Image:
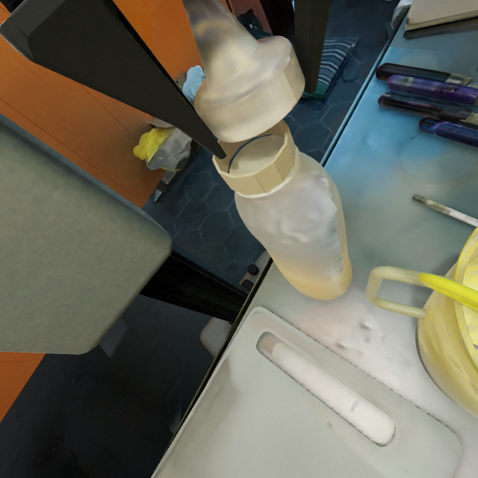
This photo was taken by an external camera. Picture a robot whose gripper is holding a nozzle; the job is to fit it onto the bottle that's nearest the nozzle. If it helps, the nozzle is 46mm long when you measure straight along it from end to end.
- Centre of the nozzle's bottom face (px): [257, 108]
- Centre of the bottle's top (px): [248, 143]
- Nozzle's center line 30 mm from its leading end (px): [222, 33]
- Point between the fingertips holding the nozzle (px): [261, 121]
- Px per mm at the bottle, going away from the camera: 1.4
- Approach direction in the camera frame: [0.41, 0.40, 0.82]
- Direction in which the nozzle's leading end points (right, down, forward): [0.47, 0.52, 0.71]
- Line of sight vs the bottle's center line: 50°
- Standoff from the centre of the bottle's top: 11 mm
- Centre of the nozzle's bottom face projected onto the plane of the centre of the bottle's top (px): [265, 126]

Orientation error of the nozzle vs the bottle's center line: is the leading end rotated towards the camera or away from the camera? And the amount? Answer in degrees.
Towards, 10°

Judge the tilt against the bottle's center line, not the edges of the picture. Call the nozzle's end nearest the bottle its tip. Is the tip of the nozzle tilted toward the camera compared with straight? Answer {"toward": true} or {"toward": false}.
{"toward": true}

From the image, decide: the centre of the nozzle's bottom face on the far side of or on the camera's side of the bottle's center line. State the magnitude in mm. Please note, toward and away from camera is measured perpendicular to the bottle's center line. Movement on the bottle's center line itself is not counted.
Far side, 4 mm

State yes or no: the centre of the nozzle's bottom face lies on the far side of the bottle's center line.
Yes
